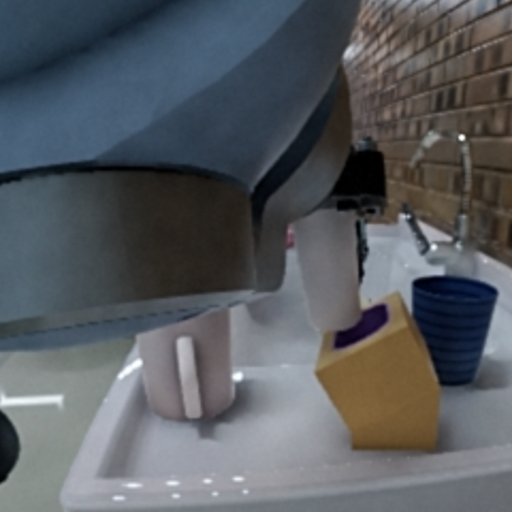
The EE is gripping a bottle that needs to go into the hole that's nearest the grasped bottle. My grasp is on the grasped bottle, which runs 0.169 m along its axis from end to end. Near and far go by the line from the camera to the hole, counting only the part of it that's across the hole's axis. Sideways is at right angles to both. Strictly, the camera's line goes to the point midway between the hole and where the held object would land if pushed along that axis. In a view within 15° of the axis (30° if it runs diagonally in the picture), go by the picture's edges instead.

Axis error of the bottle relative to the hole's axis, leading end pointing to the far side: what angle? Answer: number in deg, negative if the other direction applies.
+15

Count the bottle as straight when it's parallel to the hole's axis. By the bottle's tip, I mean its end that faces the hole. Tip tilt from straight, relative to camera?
15° away from the camera.

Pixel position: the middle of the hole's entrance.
(361, 324)

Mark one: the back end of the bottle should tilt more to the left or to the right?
left

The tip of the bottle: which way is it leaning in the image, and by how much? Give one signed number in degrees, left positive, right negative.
19°

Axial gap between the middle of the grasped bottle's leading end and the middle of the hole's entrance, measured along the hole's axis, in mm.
15.8 mm

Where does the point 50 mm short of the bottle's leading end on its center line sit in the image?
(327, 252)

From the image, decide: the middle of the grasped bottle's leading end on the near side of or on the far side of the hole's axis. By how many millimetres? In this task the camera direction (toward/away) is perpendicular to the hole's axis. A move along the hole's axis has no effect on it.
Can't tell exactly from this view: somewhere between 0.0 mm and 27.0 mm to the far side. I'd look again from closer, or from another side.

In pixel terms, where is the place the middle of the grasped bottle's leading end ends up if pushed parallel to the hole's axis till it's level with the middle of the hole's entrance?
(345, 330)

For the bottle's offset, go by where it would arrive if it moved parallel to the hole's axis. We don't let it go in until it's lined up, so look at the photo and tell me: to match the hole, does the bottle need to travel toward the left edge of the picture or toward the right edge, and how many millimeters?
Toward the right edge, 12.8 mm

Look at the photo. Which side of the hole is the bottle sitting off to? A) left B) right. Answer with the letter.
A

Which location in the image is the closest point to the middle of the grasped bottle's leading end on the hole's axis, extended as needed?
(351, 307)

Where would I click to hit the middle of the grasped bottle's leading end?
(335, 312)

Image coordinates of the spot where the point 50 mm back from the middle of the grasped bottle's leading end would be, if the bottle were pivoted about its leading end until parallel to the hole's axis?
(305, 256)
